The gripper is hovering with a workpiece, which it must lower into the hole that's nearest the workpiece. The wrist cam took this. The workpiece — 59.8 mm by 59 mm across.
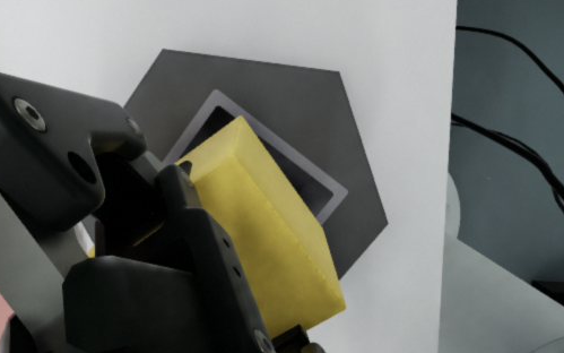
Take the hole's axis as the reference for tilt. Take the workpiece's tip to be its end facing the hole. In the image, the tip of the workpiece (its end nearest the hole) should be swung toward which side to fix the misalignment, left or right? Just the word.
left
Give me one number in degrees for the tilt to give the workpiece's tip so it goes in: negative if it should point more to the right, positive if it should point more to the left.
+10°
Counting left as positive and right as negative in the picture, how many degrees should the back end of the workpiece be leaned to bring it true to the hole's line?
-10°
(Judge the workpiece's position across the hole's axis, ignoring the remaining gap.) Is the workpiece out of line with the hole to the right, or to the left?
left
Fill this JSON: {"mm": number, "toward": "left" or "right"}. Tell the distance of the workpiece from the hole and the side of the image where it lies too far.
{"mm": 3.4, "toward": "left"}
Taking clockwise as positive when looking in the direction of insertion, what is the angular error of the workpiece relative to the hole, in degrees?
16°
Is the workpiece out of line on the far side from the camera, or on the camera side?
On the camera side, 2.1 mm.
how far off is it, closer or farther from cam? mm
closer, 2.1 mm
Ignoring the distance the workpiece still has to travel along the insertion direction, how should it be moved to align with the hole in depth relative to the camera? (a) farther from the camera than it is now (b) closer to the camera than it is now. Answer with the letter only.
a
